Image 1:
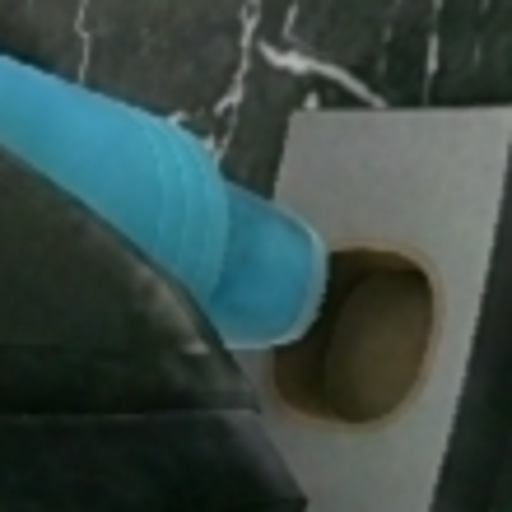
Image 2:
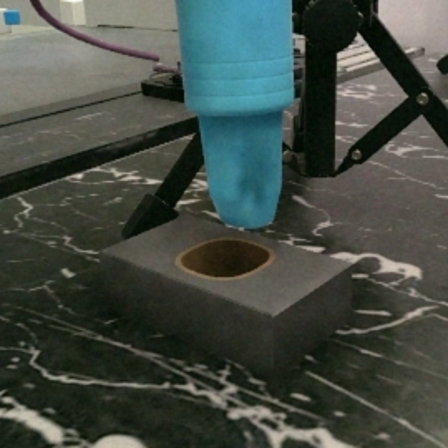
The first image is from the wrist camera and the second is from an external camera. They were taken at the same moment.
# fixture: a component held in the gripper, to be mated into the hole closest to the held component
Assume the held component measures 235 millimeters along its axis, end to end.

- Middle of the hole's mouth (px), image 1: (351, 334)
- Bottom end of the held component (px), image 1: (286, 286)
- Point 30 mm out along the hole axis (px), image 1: (242, 297)
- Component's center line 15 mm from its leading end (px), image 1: (226, 270)
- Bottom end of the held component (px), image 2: (247, 221)
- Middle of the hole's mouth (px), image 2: (225, 257)
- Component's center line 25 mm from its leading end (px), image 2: (242, 141)
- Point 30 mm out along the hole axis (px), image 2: (221, 166)
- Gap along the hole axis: 11.7 mm
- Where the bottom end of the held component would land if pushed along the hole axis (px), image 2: (248, 255)
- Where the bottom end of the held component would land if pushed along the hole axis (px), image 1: (326, 300)

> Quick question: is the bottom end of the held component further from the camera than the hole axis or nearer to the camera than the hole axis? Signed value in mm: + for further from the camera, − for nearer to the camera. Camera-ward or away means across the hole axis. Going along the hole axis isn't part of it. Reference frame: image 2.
1.4

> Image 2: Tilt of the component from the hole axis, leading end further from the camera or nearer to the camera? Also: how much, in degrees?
3° nearer

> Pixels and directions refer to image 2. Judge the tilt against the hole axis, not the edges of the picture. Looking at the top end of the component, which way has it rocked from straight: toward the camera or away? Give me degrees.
Away from the camera, 3°

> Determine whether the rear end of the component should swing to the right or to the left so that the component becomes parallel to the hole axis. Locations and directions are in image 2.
Right

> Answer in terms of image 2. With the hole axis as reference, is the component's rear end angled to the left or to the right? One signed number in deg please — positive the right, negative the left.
-2
